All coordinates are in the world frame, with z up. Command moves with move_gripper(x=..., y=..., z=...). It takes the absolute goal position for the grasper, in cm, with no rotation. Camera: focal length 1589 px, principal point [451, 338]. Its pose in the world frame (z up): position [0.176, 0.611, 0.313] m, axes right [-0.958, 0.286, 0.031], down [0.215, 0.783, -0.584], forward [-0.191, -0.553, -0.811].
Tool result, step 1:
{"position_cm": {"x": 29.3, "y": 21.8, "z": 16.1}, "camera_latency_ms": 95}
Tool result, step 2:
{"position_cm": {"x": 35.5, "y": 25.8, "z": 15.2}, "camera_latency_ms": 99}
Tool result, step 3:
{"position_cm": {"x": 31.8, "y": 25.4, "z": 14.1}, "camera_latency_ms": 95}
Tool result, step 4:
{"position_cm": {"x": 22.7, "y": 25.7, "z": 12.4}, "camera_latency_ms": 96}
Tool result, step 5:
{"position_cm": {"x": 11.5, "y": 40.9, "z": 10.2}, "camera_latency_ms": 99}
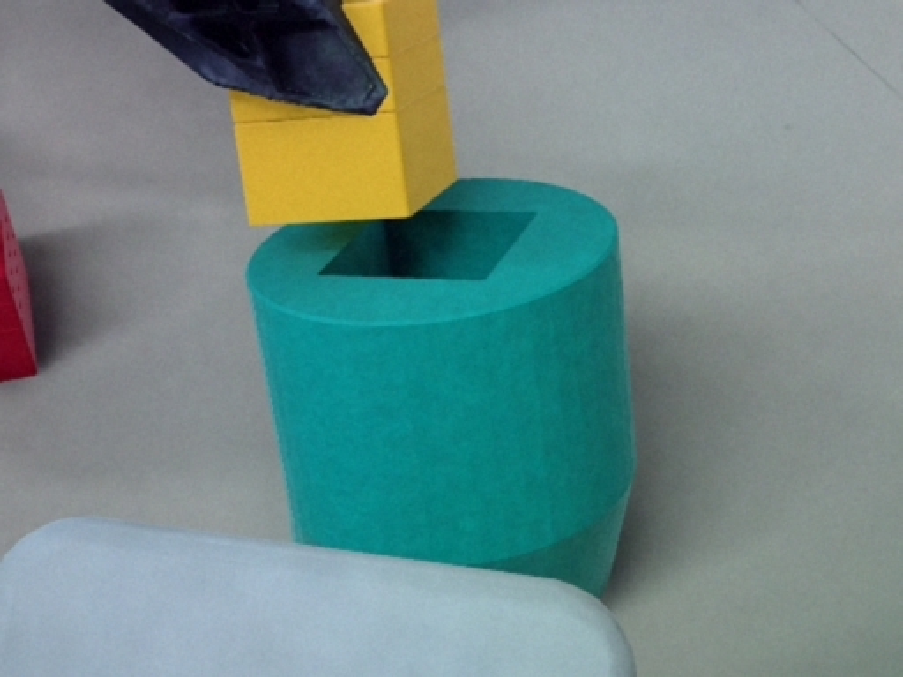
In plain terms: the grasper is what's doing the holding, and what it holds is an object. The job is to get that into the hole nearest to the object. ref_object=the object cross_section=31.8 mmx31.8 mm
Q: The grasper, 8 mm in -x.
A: move_gripper(x=10.7, y=40.9, z=10.2)

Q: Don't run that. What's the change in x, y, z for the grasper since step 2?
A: {"x": -24.0, "y": 15.1, "z": -5.0}

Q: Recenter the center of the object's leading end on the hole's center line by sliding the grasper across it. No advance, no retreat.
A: move_gripper(x=10.3, y=41.6, z=10.6)
